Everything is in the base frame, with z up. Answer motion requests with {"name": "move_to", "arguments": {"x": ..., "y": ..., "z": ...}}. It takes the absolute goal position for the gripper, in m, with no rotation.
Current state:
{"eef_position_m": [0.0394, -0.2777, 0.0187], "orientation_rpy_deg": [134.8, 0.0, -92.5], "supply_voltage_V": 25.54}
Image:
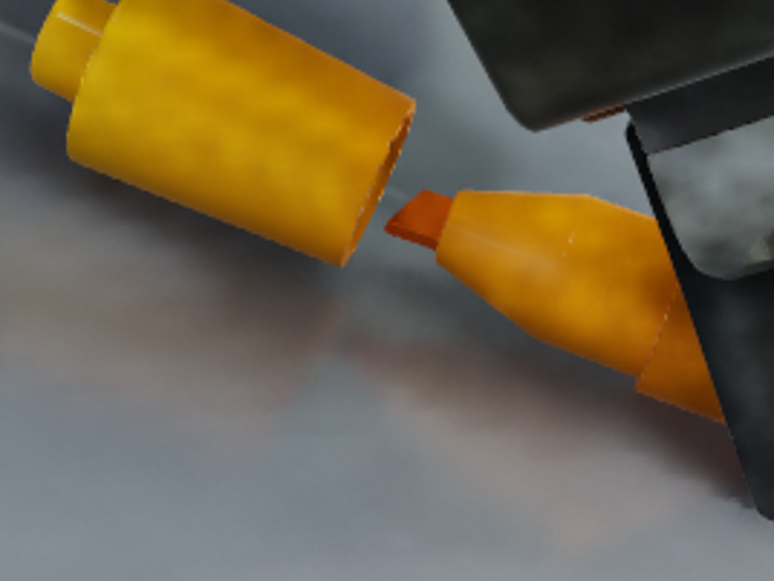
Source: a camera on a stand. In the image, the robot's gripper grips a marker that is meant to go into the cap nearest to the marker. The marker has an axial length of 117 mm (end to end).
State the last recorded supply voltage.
25.54 V
